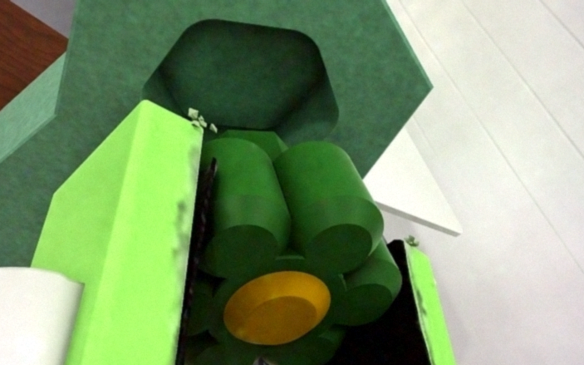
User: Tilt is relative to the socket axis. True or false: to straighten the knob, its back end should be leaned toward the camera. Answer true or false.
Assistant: false
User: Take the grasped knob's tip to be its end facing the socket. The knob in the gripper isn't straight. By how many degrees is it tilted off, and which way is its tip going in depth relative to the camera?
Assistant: 7°, tip away from the camera
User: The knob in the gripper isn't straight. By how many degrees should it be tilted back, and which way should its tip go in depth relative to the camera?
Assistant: 7°, tip toward the camera
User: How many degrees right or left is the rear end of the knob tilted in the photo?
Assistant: 7° right.
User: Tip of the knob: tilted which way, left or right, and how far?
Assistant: 7° to the left
